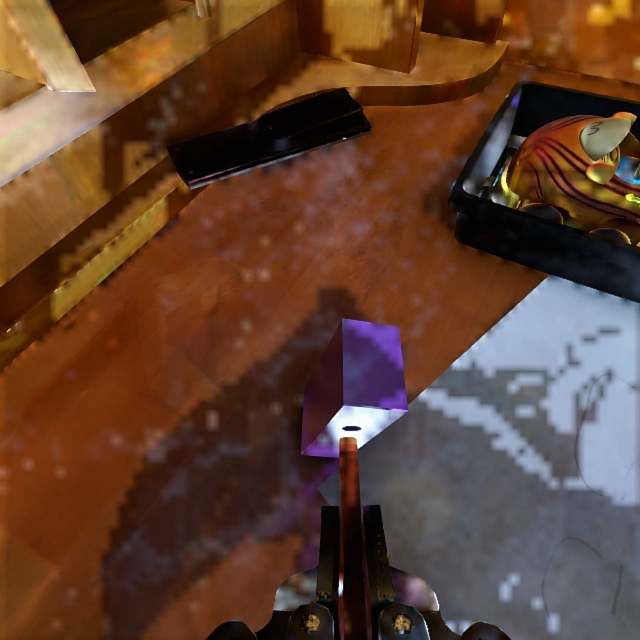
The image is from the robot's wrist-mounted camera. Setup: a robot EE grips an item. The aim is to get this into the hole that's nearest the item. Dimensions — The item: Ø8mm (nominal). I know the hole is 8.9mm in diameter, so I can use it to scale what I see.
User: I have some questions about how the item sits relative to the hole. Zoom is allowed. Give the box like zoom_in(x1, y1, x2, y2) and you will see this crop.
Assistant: zoom_in(310, 420, 410, 520)
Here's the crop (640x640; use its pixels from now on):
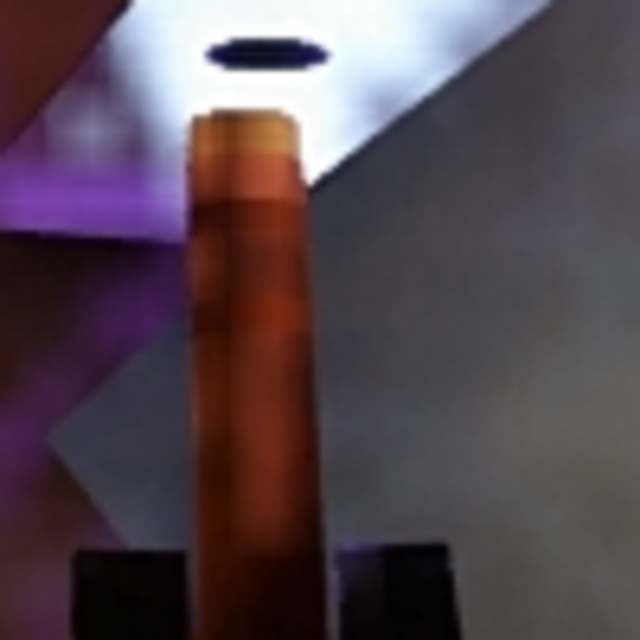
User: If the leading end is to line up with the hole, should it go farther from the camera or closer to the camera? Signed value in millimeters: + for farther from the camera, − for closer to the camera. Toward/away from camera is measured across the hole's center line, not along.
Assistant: 0.5
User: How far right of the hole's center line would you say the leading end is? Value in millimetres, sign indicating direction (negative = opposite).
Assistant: -1.7
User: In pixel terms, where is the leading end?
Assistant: (243, 119)
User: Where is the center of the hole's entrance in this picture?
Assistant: (266, 55)
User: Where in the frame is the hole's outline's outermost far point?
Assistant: (266, 74)
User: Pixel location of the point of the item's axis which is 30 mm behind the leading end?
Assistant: (263, 621)
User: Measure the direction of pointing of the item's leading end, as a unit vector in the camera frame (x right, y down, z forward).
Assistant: [0.00, -0.85, 0.53]
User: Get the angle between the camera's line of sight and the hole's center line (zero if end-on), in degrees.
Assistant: 74°
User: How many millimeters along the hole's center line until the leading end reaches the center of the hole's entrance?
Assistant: 4.5 mm
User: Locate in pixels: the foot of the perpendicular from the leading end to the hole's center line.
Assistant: (268, 121)
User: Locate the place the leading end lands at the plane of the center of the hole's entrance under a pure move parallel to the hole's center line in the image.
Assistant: (242, 53)
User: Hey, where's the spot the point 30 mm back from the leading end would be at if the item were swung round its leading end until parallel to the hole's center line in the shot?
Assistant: (254, 620)
